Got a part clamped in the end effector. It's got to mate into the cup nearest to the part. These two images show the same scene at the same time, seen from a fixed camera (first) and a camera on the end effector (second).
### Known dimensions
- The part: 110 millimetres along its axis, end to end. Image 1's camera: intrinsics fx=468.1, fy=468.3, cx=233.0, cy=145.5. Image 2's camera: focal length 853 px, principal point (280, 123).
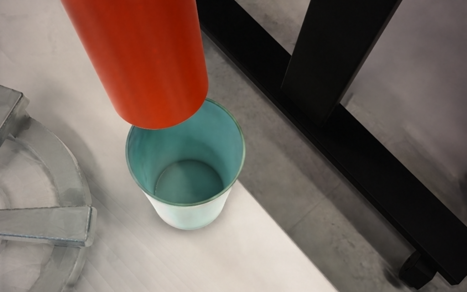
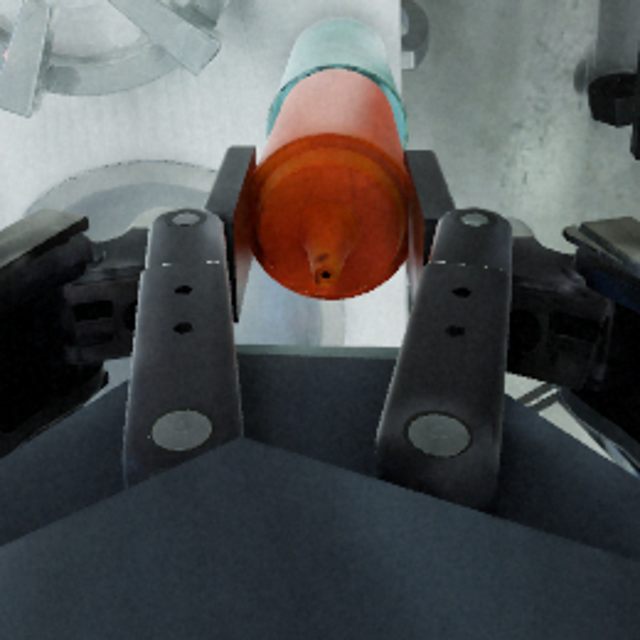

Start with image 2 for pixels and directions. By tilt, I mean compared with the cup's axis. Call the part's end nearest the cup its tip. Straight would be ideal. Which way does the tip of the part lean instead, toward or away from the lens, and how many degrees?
Away from the lens, 11°
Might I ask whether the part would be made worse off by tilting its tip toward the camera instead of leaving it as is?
No
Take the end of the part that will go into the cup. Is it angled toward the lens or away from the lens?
Away from the lens
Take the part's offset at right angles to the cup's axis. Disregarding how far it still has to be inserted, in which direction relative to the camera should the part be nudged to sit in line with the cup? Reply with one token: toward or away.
away
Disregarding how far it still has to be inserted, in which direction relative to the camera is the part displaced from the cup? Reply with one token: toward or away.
toward
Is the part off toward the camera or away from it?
toward
